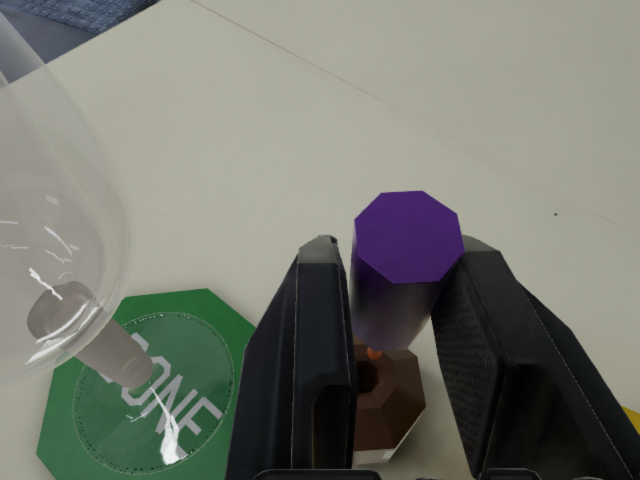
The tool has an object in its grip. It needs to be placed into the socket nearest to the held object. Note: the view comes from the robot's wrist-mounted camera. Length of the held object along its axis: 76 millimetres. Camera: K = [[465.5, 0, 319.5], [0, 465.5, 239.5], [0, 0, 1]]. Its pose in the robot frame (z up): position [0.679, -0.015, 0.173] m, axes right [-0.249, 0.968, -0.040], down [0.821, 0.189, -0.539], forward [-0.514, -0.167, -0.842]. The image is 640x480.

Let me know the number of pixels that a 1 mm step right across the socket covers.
2.9
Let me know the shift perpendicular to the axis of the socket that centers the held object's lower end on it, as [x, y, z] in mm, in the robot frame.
[2.3, -2.5, 0.0]
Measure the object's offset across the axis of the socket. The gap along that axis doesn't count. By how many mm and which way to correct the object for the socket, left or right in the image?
2.6 mm left
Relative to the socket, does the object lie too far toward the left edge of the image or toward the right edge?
It lies too far toward the right edge.
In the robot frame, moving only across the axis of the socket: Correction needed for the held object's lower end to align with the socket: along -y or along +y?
-y
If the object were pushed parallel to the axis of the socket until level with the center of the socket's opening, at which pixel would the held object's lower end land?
(371, 370)
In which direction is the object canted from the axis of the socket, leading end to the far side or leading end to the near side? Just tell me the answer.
far side
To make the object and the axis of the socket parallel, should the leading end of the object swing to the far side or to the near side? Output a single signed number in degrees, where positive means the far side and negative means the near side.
-4
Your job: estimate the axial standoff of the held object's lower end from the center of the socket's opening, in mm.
17.6
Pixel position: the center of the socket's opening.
(362, 375)
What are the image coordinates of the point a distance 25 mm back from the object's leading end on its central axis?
(381, 328)
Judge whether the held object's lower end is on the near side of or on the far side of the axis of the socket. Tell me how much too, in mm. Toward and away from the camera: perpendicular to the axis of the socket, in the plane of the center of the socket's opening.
2.2 mm to the far side
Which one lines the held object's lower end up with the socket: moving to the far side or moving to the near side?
near side
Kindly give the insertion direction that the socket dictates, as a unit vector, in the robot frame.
[0.00, 0.00, -1.00]
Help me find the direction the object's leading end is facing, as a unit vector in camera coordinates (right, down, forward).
[0.02, 0.48, 0.88]
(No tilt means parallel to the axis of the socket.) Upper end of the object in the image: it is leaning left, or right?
right
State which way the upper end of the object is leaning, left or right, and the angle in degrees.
Right, 2 degrees
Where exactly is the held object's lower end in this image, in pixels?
(374, 353)
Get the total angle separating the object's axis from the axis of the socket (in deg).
4
